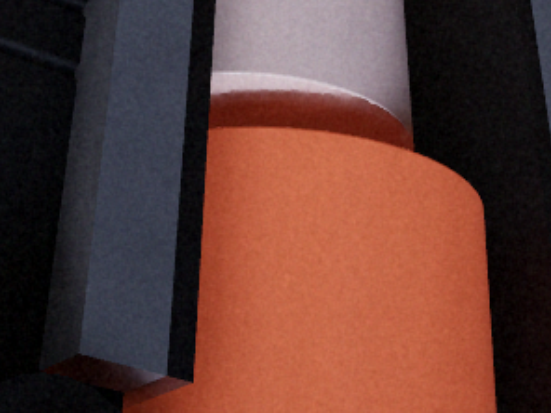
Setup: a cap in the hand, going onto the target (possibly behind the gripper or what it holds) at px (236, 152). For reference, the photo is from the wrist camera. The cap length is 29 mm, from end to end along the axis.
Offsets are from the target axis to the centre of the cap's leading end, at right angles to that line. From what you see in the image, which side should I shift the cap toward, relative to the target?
The left
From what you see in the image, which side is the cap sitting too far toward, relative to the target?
The right
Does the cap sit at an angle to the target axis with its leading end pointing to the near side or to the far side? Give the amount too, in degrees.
1° to the near side
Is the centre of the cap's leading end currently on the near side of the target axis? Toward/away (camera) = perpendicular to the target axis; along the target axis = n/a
no
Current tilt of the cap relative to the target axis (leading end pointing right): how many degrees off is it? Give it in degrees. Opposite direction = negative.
+2
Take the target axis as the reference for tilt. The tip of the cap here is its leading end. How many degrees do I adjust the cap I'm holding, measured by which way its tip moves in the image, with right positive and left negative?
-2°
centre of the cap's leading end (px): [280, 207]
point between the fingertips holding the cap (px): [284, 7]
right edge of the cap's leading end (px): [481, 218]
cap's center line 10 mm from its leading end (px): [274, 369]
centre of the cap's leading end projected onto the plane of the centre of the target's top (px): [280, 166]
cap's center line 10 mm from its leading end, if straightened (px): [280, 368]
